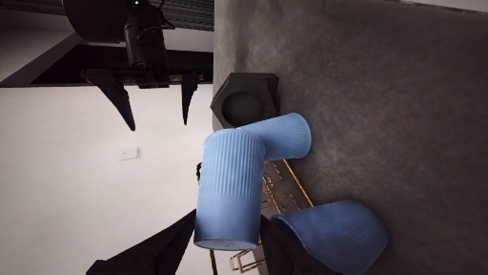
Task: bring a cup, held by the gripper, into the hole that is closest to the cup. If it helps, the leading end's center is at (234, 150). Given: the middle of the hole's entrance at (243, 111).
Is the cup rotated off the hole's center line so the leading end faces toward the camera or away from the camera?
Toward
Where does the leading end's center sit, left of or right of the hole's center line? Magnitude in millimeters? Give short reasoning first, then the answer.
Leading end at (234, 150), hole at (243, 111)
Gap along the axis ≈ 110.0 mm
Pushed straight in, it lands at (238, 107)
Its miss has a component of 4.9 px left
Scale that way ≈ 0.52 px/mm
Offset = 4.9 / 0.52 = 9.4 mm
Answer: Left, 9.4 mm
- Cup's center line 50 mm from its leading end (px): (231, 184)
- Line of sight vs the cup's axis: 51°
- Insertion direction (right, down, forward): [0.03, -0.68, 0.73]
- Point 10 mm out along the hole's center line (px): (243, 114)
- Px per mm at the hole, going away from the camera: 0.4
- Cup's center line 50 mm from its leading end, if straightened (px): (230, 183)
